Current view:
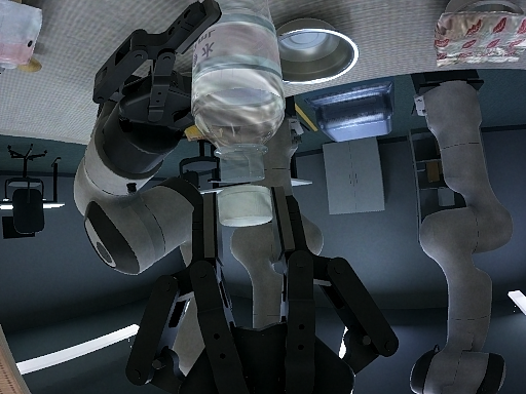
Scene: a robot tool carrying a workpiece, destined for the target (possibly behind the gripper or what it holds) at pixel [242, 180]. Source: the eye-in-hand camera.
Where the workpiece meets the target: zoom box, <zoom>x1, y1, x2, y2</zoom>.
<zoom>180, 140, 290, 250</zoom>
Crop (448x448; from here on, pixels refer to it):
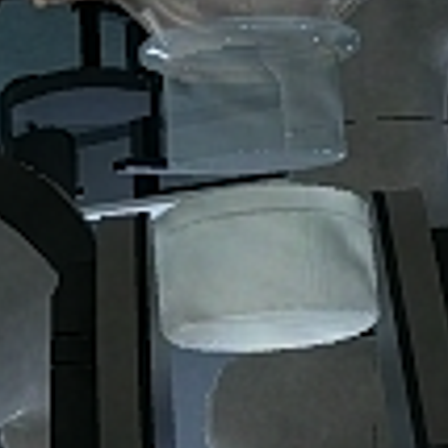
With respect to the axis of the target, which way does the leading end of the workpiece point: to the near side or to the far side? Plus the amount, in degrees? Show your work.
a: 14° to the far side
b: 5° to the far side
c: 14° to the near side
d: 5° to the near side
If it were straight, the workpiece would be seen about 87° from end-on
It's seen about 73° from end-on
Its rear end leans 87 - 73 = 14° to the near side, so its leading end points to the far side
Final answer: a
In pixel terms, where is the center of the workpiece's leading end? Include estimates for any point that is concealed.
(260, 220)
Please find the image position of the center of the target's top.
(257, 164)
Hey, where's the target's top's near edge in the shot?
(256, 153)
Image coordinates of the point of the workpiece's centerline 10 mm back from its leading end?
(266, 289)
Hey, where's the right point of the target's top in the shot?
(346, 158)
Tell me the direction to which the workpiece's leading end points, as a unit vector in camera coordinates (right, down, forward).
[-0.10, -0.96, 0.27]
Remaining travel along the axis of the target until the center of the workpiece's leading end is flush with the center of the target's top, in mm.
7.9 mm
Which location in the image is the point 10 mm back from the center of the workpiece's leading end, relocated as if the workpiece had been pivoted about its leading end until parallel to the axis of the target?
(266, 290)
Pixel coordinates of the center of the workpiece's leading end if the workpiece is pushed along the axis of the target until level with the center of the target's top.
(256, 164)
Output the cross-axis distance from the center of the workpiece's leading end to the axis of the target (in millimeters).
0.4
